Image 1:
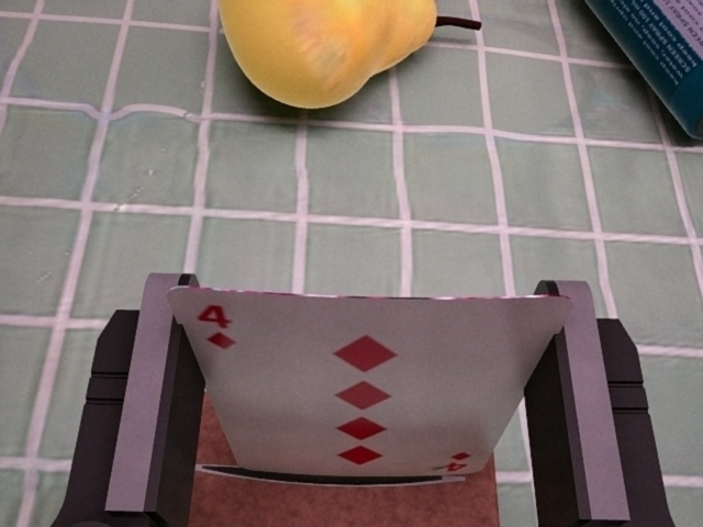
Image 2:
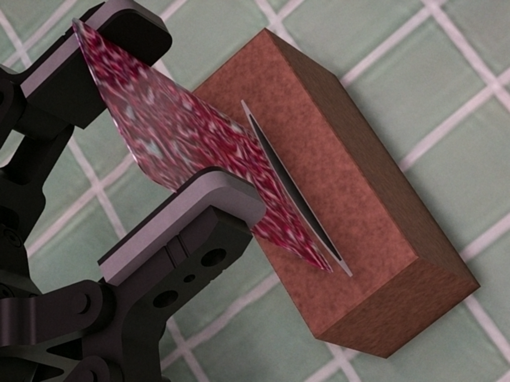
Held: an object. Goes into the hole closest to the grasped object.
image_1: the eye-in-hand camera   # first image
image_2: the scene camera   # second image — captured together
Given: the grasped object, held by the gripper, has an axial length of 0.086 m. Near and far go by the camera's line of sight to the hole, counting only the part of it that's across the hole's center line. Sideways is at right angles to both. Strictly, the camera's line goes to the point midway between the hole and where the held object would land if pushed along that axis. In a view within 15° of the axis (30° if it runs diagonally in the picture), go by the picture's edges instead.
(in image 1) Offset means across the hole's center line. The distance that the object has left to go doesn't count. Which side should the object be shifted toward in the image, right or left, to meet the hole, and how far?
Left, 8 mm

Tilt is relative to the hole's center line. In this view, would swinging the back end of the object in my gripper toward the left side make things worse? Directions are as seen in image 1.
Yes
